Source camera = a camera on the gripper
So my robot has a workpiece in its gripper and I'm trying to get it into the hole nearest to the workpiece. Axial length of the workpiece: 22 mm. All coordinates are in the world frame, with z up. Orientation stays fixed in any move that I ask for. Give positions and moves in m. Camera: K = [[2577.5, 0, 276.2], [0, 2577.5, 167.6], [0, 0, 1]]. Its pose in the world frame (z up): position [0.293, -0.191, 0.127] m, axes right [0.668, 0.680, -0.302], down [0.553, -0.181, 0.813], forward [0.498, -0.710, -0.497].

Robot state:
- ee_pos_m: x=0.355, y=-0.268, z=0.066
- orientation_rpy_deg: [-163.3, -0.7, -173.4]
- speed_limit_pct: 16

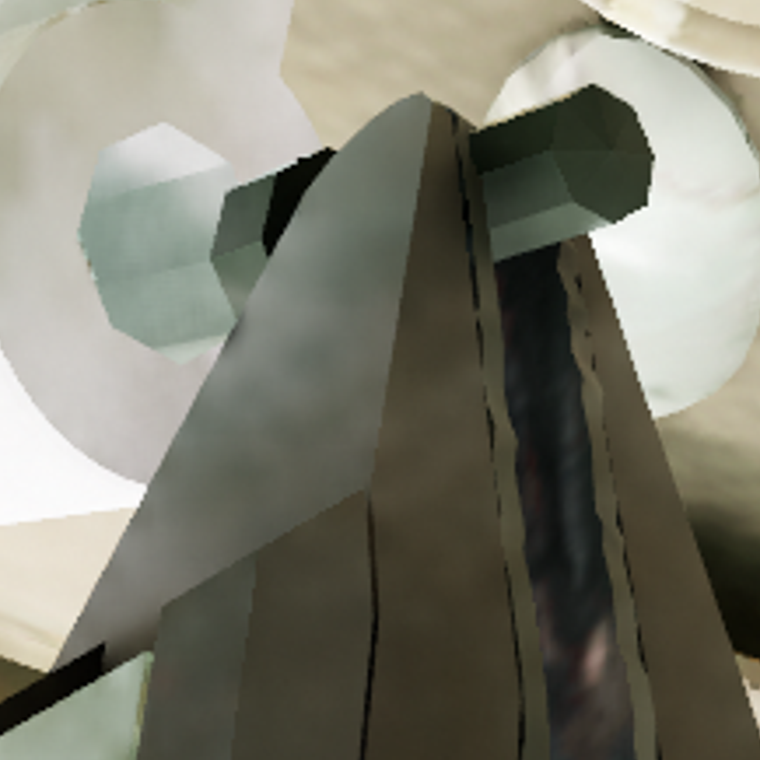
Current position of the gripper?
x=0.355, y=-0.268, z=0.066

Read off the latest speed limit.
16%
